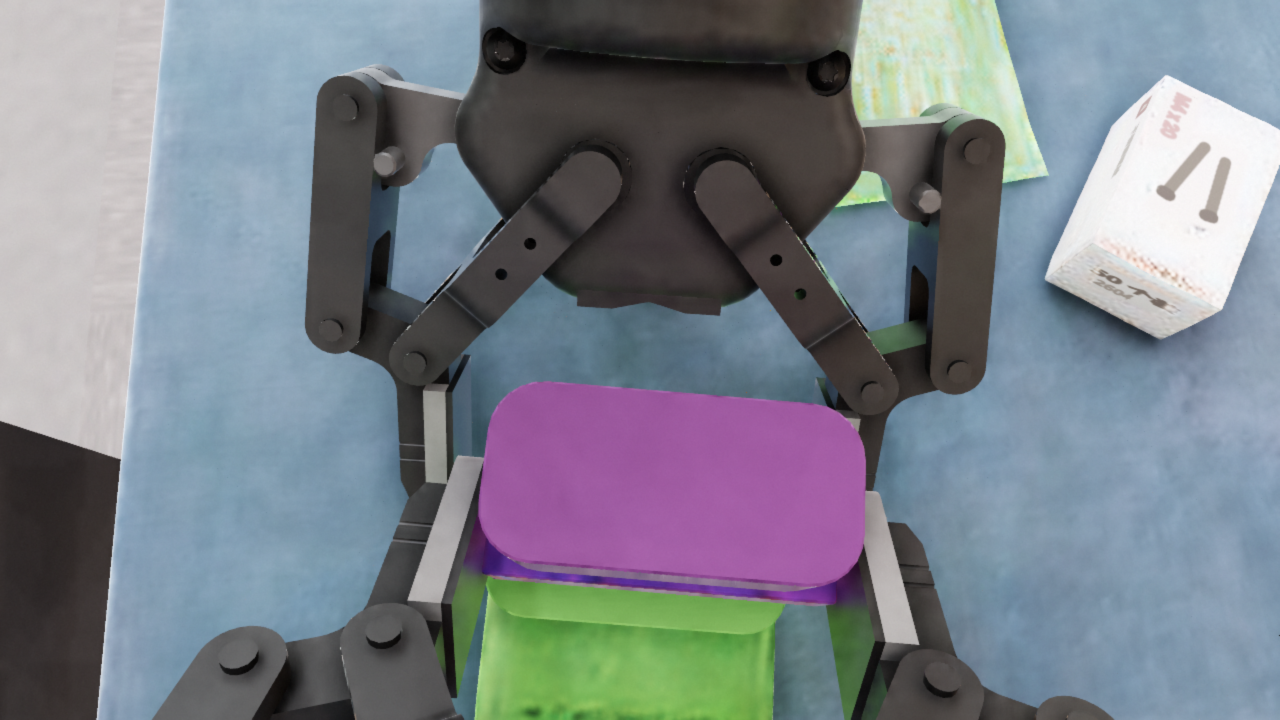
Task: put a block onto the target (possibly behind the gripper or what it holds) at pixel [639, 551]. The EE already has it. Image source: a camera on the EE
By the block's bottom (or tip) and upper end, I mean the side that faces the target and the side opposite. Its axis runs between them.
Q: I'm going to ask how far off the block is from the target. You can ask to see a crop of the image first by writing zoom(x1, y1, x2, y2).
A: zoom(400, 170, 950, 720)
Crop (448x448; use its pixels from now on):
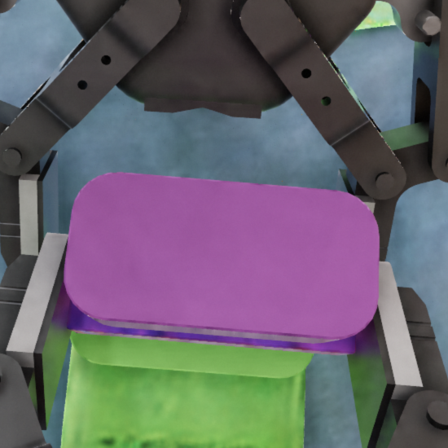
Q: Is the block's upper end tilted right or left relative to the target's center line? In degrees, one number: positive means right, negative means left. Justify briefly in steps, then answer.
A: Bottom at (212, 278)
30 mm back along its center line: (218, 262)
If it were straight, that would be at (219, 262)
The difference has a component of 0.7 px left
At about 4.77 px/mm, that's 0.7 / 4.77 = 0.1 mm
Its upper end leans asin(0.1 / 30) = 0° that way
Answer: 0
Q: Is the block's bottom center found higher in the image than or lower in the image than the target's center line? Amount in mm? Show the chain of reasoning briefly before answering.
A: Bottom at (212, 278), target at (195, 310)
Gap along the axis ≈ 1.0 mm
Pushed straight on, it lands at (212, 278)
Its miss has a component of 31.9 px up in the image
Scale that way ≈ 4.09 px/mm
Offset = 31.9 / 4.09 = 7.8 mm
Answer: Higher, 7.8 mm
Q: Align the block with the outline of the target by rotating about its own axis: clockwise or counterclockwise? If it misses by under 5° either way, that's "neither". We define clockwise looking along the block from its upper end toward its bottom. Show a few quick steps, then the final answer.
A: Across its bottom, its midline runs from (83, 267) to (341, 289)
Matched to the target, that would run from (83, 268) to (341, 288)
So it's rolled about 0°
Answer: neither
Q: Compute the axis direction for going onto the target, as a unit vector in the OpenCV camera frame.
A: [-0.03, 0.27, 0.96]
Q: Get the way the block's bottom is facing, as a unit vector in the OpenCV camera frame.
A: [-0.02, 0.27, 0.96]
